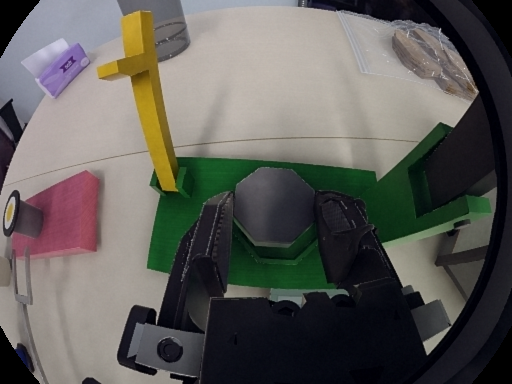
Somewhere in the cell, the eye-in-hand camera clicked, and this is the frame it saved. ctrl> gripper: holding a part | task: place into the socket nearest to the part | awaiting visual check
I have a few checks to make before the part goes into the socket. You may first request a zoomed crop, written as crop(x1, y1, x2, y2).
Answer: crop(210, 120, 360, 270)
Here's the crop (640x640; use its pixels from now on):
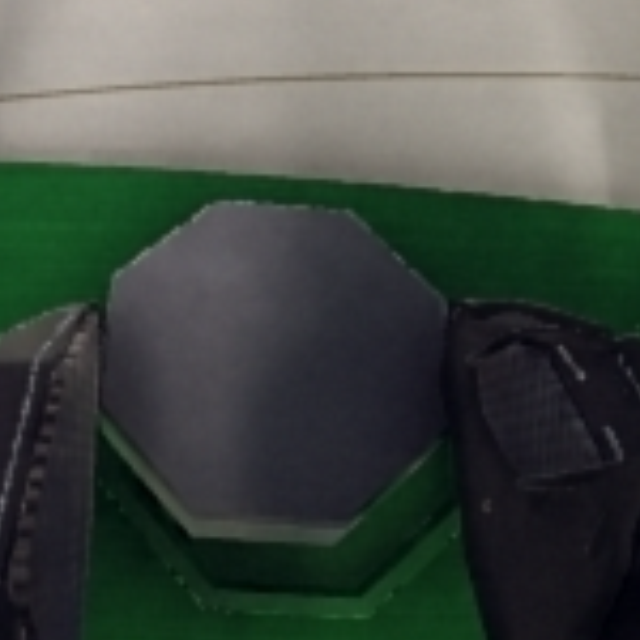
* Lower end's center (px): (270, 384)
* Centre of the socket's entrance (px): (297, 422)
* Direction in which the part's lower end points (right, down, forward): [-0.01, 0.45, 0.90]
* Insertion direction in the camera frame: [0.02, 0.36, 0.93]

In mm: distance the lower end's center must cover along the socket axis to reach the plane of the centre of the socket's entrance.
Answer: Can't tell exactly when looking along the axis: roughly 0 to 9 mm. A look from the side would settle it.
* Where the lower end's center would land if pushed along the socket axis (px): (268, 393)
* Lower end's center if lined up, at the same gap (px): (300, 414)

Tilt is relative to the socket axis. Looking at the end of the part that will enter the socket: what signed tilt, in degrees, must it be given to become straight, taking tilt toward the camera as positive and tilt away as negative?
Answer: -5°

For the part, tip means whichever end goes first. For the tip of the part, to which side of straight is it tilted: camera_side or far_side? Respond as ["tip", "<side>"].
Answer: ["tip", "camera_side"]

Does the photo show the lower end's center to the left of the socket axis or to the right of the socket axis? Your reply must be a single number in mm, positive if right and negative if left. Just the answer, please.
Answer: -5.1

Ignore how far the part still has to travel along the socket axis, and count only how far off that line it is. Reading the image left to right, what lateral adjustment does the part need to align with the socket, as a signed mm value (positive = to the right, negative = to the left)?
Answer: +5.1 mm

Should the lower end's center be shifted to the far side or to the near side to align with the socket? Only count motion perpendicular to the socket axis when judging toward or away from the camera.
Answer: Near side
